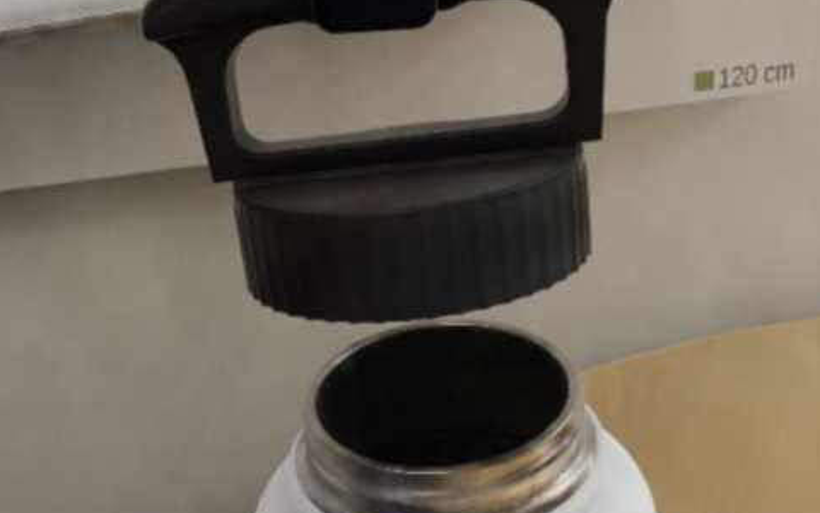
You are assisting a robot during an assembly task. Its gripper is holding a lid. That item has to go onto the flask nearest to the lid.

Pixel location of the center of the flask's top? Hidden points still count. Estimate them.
[440, 389]
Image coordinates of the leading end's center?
[418, 263]
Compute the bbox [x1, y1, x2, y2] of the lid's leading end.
[248, 212, 592, 324]
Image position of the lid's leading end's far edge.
[416, 215]
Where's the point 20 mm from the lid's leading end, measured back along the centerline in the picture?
[407, 164]
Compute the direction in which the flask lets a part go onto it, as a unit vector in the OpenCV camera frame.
[0.09, 0.82, 0.56]
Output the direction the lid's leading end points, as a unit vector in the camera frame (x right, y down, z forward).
[0.12, 0.92, 0.38]
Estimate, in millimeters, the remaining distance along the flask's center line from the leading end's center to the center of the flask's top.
30 mm
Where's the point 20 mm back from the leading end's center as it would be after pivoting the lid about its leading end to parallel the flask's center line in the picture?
[410, 170]
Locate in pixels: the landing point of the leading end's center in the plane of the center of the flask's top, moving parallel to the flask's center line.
[429, 388]
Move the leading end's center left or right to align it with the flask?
Right
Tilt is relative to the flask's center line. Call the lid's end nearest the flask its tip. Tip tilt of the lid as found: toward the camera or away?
As found, the tip is tilted 11.3° toward the camera.
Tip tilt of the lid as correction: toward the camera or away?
As correction, the tip should be tilted 11.3° away from the camera.
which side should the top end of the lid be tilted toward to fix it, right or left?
right
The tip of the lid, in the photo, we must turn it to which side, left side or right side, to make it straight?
left
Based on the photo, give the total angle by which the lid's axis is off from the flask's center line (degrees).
11.4 deg
